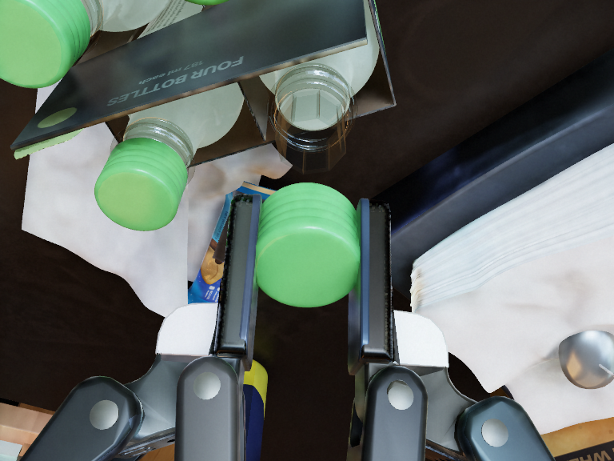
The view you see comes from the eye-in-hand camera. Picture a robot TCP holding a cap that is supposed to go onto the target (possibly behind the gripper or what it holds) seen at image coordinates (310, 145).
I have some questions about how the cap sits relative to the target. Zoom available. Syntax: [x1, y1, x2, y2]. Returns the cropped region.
[190, 60, 440, 310]
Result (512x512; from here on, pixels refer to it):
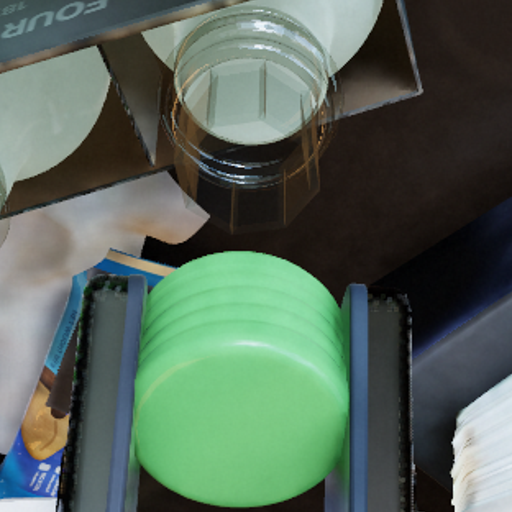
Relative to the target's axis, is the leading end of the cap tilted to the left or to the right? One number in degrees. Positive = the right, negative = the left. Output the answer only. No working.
-1
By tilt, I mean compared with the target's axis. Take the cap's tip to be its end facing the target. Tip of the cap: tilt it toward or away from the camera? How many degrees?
Toward, 3°
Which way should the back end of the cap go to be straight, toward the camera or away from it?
Away from the camera, by 3°.
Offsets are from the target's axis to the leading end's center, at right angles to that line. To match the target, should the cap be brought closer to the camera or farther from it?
Closer
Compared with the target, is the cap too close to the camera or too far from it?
Too far
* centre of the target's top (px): (247, 175)
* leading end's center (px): (240, 334)
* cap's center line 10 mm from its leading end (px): (239, 388)
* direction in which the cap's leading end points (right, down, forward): [0.01, -0.62, 0.78]
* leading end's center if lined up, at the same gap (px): (240, 305)
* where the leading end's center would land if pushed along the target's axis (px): (246, 203)
